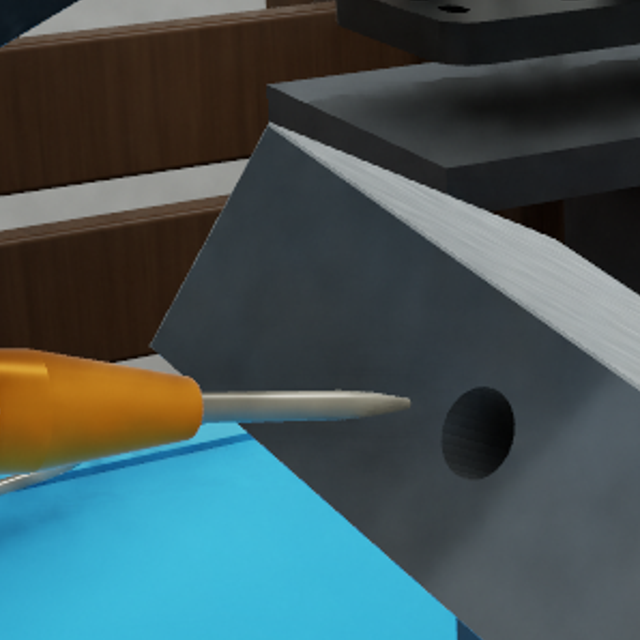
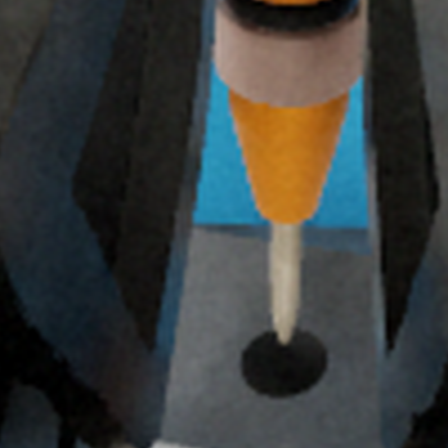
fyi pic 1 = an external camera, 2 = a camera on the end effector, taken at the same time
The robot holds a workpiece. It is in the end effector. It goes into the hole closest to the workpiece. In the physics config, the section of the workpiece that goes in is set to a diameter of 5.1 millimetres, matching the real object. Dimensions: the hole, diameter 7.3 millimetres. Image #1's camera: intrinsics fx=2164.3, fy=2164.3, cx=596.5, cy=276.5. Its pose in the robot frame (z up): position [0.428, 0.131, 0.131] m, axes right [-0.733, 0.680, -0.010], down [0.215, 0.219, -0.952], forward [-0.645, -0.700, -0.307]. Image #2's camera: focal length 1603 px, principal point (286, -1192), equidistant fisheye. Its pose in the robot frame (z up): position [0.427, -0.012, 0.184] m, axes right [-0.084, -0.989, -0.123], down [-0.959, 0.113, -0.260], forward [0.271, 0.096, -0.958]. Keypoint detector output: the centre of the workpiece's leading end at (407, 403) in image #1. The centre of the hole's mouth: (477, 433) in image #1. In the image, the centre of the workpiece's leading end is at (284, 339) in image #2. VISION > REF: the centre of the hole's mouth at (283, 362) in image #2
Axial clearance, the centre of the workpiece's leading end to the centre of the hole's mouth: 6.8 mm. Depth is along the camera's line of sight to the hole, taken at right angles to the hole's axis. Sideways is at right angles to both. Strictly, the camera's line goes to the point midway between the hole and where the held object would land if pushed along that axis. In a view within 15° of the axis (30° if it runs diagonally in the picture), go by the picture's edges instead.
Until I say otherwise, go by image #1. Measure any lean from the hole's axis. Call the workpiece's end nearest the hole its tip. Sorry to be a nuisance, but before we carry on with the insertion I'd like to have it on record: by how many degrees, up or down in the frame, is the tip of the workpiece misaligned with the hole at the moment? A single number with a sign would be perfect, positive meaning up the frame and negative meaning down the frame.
+14°
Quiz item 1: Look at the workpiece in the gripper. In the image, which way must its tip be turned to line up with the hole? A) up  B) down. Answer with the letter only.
B
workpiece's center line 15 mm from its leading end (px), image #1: (229, 407)
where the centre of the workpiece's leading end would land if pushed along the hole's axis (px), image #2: (302, 367)
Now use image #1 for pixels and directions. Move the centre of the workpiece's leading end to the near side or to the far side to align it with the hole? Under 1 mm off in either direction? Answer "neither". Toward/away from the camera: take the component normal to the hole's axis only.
near side
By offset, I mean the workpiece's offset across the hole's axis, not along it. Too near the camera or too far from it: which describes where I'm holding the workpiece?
Too far from it.
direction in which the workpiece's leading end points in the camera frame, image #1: [0.79, 0.02, 0.61]
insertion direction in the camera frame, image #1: [0.59, 0.23, 0.77]
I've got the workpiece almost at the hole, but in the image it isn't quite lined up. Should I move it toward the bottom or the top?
bottom
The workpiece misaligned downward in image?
No
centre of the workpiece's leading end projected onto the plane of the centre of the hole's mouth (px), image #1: (465, 420)
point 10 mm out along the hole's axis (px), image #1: (391, 409)
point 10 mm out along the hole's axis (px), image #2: (255, 320)
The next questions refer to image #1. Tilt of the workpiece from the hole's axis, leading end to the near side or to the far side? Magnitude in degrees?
14° to the near side
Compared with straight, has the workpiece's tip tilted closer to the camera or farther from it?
Closer to the camera.
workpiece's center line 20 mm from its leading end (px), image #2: (287, 189)
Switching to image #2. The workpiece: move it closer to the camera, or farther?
Farther
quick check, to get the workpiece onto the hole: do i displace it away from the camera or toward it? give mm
away from the camera, 1.3 mm
